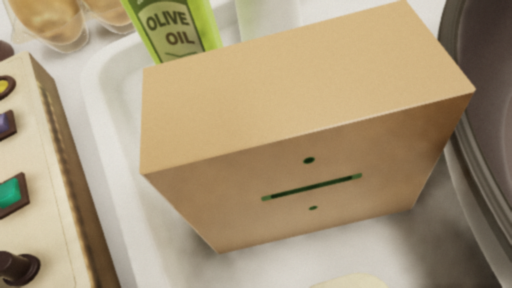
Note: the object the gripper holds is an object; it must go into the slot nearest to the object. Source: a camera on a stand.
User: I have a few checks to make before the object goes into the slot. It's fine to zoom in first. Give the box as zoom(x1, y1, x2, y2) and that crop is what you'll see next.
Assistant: zoom(200, 88, 400, 288)
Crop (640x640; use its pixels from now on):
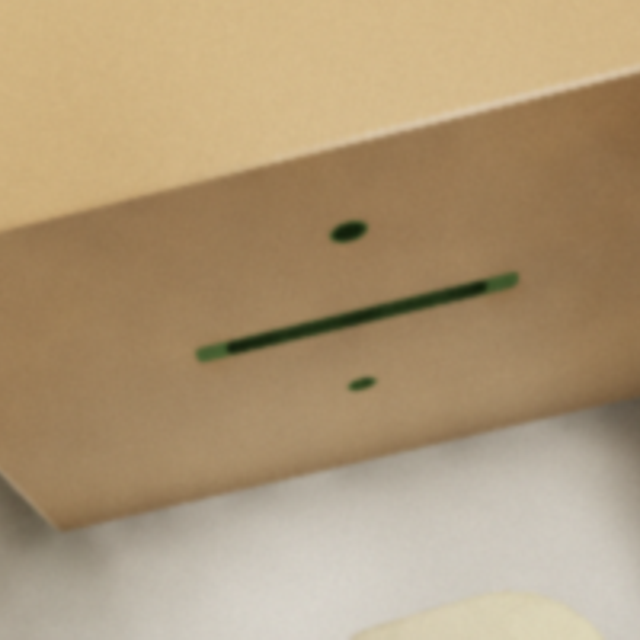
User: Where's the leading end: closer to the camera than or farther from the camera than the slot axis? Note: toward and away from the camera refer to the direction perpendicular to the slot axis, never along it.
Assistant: closer
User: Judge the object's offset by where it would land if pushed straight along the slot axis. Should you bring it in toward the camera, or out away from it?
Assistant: Out away from it
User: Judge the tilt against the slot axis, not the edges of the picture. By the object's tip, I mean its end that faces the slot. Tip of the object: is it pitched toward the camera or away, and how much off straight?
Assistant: Away, 6.7°
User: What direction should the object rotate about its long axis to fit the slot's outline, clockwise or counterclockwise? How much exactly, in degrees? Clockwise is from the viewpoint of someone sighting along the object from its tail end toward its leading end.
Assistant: 11.5° clockwise
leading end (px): x=428, y=611
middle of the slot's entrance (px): x=356, y=317
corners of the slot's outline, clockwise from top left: x=225, y=343, x=487, y=279, x=486, y=292, x=229, y=354
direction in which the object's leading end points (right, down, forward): [-0.15, -0.73, 0.67]
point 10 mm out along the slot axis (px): x=382, y=402
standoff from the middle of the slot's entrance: 31.1 mm
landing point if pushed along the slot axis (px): x=340, y=313
